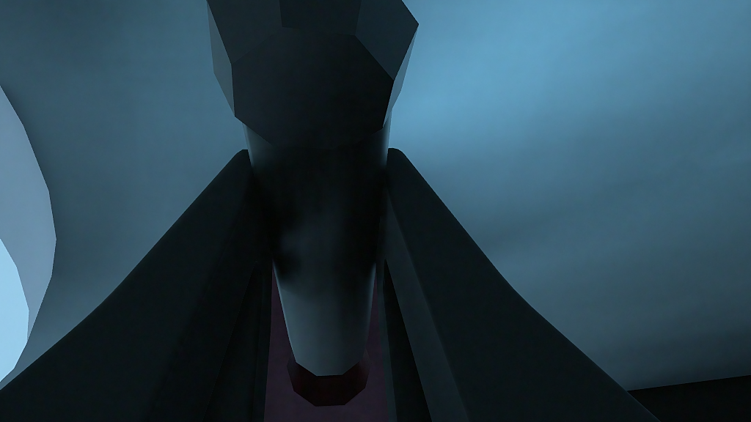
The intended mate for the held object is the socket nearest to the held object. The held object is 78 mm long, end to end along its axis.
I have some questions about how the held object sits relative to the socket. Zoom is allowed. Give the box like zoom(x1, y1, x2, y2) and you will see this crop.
zoom(180, 72, 530, 422)
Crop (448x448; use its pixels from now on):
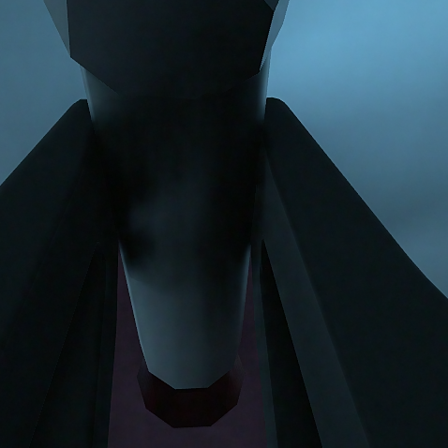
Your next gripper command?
Shift the held object 3.3 mm to the far side. Then guide it straight in.
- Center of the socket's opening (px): (191, 374)
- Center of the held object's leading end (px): (190, 340)
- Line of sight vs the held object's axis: 23°
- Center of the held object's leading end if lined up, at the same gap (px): (191, 321)
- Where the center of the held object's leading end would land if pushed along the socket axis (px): (190, 391)
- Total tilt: 1°
